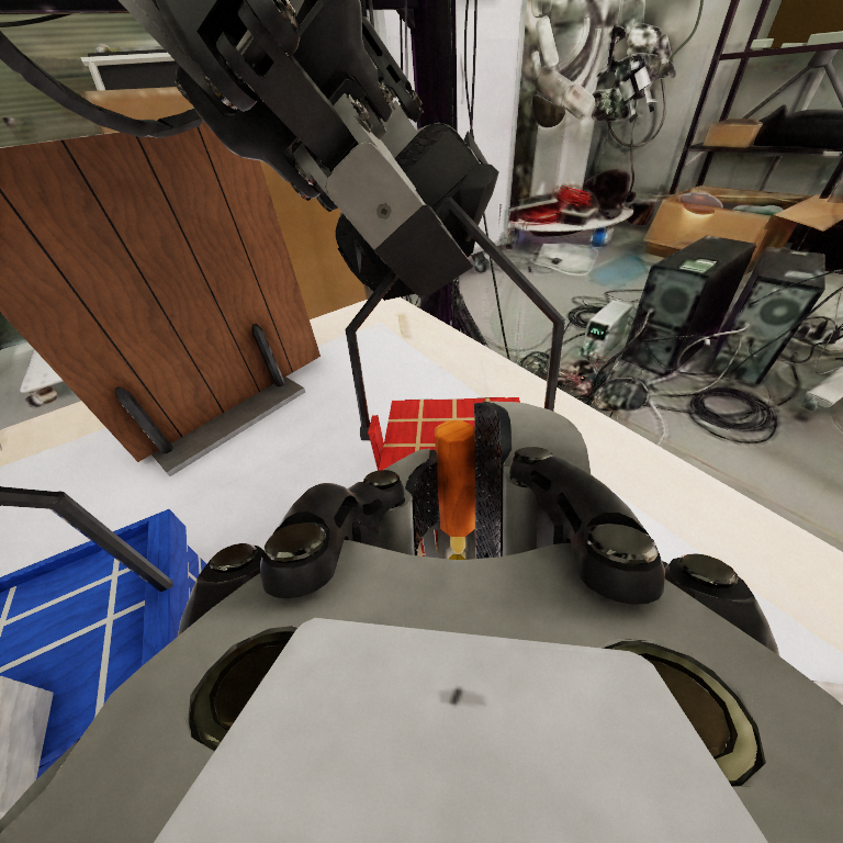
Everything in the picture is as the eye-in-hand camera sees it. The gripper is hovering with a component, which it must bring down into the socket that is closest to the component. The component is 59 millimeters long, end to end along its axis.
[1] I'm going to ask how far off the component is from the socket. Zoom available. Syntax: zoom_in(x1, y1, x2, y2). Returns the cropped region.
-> zoom_in(410, 490, 520, 600)
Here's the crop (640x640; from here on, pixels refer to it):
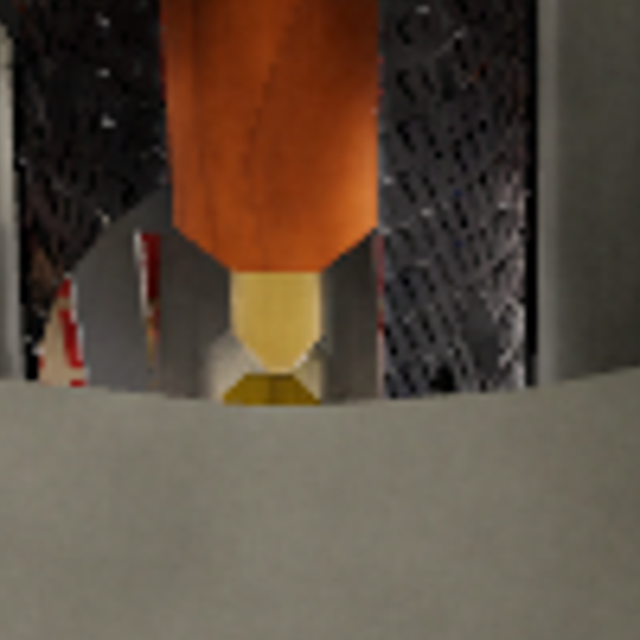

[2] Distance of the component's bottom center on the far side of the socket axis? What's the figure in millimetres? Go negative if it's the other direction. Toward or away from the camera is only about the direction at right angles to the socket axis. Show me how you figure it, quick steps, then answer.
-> Bottom at (278, 357), socket at (268, 378)
Gap along the axis ≈ 2.0 mm
Pushed straight in, it lands at (279, 371)
Its miss has a component of 6.9 px away from the camera
Scale that way ≈ 13.3 px/mm
Offset = 6.9 / 13.3 = 0.5 mm
Answer: +0.5

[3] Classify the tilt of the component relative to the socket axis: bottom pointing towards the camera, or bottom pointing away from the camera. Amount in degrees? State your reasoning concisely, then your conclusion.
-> Bottom at (278, 357)
30 mm back along its center line: (269, 37)
If it were straight, that would be at (270, 113)
The difference has a component of 81.4 px away from the camera
At about 13.55 px/mm, that's 81.4 / 13.55 = 6.0 mm
Its top leans asin(6.0 / 30) = 12° that way, so its bottom points towards the camera
Answer: 12° towards
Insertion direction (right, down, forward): [0.08, 0.73, 0.68]
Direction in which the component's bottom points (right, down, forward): [0.07, 0.85, 0.51]
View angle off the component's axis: 39°
